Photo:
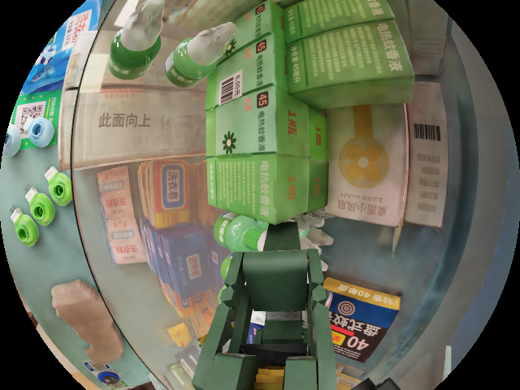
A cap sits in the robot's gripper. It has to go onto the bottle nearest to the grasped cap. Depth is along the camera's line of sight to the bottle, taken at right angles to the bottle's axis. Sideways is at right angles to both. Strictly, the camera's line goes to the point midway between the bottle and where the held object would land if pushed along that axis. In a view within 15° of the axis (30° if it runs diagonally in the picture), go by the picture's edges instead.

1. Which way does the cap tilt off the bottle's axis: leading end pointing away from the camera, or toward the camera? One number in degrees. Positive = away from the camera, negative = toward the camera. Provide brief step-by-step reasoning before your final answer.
Leading end at [269, 241]
10 mm back along its center line: [277, 245]
If it were straight, that would be at [278, 244]
The difference has a component of 0.9 px toward the camera
At about 0.63 px/mm, that's 0.9 / 0.63 = 1.4 mm
Its tail end leans asin(1.4 / 10) = 8° that way, so its leading end points away from the camera
Final answer: +8
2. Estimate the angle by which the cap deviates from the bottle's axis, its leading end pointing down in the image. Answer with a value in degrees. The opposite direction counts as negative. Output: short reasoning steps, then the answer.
Leading end at [269, 241]
10 mm back along its center line: [277, 245]
If it were straight, that would be at [278, 244]
The difference has a component of 1.6 px down in the image
At about 1.15 px/mm, that's 1.6 / 1.15 = 1.4 mm
Its tail end leans asin(1.4 / 10) = 8° that way, so its leading end points up in the image
Final answer: -8
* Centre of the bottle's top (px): [263, 243]
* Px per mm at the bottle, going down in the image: 1.1
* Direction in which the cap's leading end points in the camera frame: [-0.58, -0.18, 0.79]
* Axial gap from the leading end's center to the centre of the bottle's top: 6.4 mm
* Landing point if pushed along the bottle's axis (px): [264, 239]
